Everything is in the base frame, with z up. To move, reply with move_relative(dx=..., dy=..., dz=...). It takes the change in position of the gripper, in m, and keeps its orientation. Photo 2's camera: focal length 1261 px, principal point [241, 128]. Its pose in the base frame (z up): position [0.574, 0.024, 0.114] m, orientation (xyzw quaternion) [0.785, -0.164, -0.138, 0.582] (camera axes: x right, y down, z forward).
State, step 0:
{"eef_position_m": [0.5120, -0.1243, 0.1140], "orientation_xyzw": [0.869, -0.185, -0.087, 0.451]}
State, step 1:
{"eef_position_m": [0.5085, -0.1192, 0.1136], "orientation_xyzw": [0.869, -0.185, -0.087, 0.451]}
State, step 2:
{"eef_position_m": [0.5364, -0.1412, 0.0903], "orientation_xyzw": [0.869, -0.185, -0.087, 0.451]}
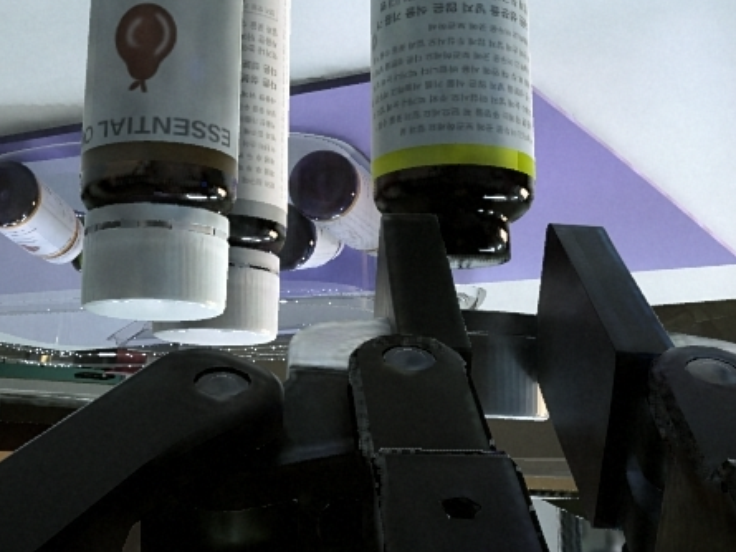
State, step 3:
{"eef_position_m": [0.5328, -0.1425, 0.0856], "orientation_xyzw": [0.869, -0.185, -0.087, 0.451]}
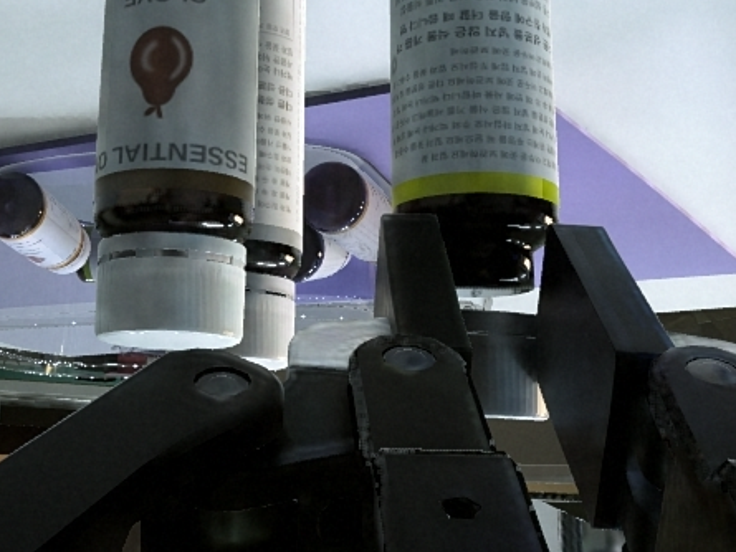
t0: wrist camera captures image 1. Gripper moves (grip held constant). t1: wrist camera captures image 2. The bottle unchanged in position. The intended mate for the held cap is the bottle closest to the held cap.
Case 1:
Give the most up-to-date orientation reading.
[0.869, -0.185, -0.087, 0.451]
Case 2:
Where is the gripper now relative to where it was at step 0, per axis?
[0.0208, -0.0182, -0.0284]
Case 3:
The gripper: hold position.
move_relative(dx=0.0000, dy=0.0000, dz=0.0000)
